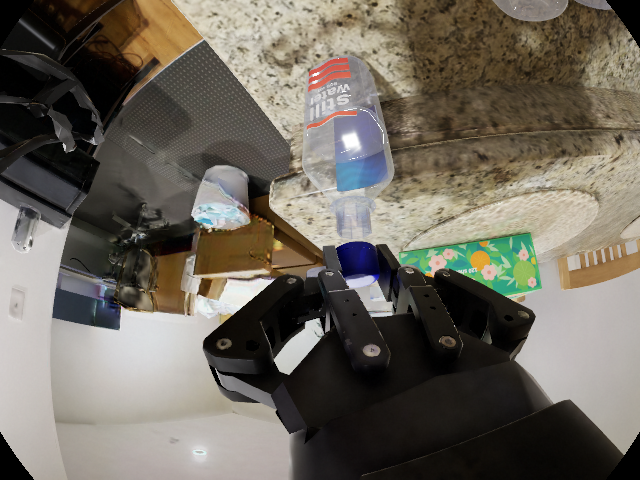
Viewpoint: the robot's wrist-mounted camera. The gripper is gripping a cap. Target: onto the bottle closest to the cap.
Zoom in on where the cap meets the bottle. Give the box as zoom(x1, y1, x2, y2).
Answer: zoom(290, 210, 390, 310)
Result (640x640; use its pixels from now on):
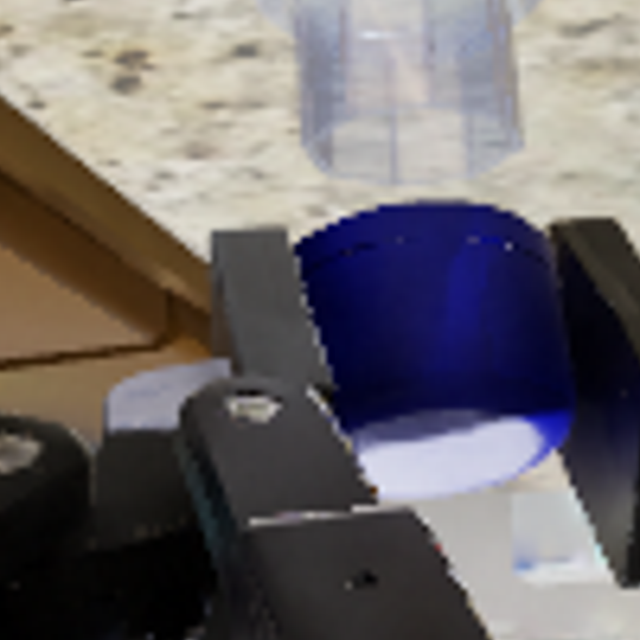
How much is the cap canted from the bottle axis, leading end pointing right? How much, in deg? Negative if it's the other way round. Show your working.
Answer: Leading end at (414, 271)
20 mm back along its center line: (433, 449)
If it were straight, that would be at (423, 461)
The difference has a component of 10.5 px right
At about 10.07 px/mm, that's 10.5 / 10.07 = 1.0 mm
Its back end leans asin(1.0 / 20) = 3° that way, so its leading end points left
So: -3
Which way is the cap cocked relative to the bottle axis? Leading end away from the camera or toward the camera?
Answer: away
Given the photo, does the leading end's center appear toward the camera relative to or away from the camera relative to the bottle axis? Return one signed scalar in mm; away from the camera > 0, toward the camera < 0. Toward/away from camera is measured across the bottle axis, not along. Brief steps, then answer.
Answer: Leading end at (414, 271), bottle at (413, 147)
Gap along the axis ≈ 12.7 mm
Pushed straight on, it lands at (407, 158)
Its miss has a component of 10.0 px away from the camera
Scale that way ≈ 3.52 px/mm
Offset = 10.0 / 3.52 = 2.8 mm
So: 2.8
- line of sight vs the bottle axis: 68°
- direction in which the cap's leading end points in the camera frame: [-0.03, -0.85, 0.52]
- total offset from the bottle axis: 2.9 mm
